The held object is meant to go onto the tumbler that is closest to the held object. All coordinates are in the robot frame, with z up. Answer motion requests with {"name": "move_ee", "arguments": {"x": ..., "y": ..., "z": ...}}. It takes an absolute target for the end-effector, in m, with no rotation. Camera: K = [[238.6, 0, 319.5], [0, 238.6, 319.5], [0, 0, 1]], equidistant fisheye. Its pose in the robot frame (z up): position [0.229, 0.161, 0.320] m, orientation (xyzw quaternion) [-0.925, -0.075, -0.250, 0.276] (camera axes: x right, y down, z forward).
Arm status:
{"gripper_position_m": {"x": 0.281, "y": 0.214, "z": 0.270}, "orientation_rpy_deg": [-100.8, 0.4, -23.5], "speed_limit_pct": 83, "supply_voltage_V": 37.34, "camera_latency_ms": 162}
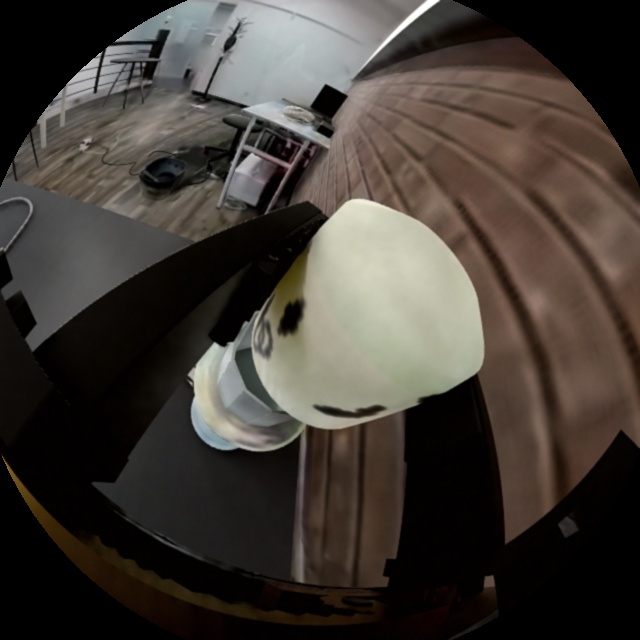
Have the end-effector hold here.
{"name": "move_ee", "arguments": {"x": 0.281, "y": 0.214, "z": 0.270}}
